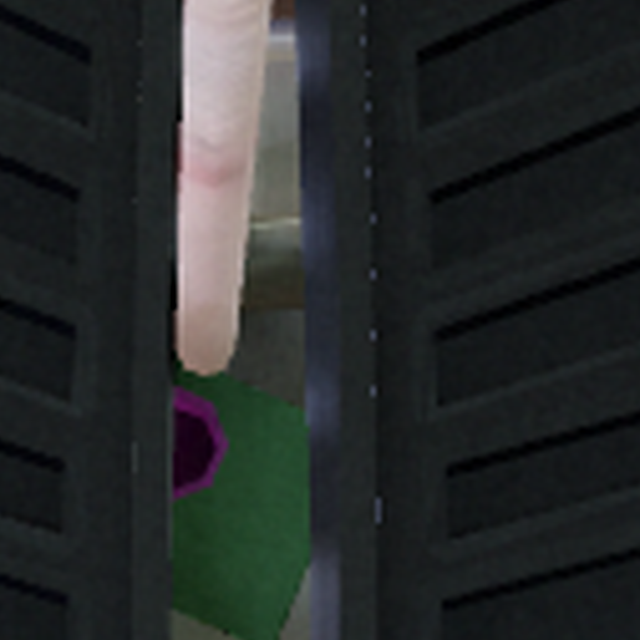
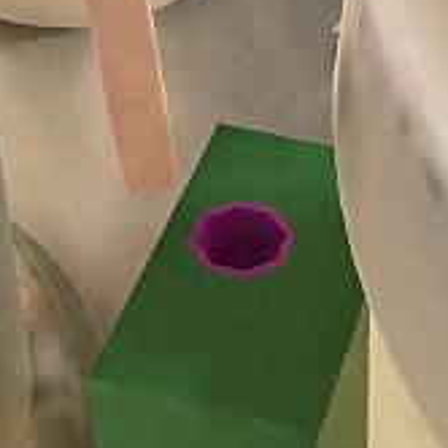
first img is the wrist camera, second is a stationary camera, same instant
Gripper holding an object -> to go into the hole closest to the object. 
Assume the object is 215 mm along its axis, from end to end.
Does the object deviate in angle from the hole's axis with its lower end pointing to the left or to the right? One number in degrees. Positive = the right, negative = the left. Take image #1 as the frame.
-0.6

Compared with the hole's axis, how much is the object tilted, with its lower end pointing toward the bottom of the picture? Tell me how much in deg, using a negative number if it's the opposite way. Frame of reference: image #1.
3.8

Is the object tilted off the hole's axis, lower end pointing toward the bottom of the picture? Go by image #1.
yes

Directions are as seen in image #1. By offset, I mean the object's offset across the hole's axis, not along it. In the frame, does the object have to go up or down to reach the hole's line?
It has to go down in the frame.

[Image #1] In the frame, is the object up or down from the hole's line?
It's up from the line in the frame.

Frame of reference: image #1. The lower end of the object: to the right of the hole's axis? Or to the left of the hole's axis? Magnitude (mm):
3.5 mm right

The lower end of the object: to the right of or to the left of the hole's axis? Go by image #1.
right
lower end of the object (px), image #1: x=204, y=347
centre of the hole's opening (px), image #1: x=170, y=442
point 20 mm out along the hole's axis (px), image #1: x=168, y=434
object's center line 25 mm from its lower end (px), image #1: x=206, y=310
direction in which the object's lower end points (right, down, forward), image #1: [0.04, 0.31, 0.95]
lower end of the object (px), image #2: x=150, y=178
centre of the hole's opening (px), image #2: x=241, y=238
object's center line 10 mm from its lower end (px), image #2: x=136, y=103
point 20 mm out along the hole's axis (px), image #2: x=237, y=90
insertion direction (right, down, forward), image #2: [-0.05, 0.71, 0.70]
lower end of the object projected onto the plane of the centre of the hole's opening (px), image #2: x=154, y=221
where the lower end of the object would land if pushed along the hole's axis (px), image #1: x=205, y=351
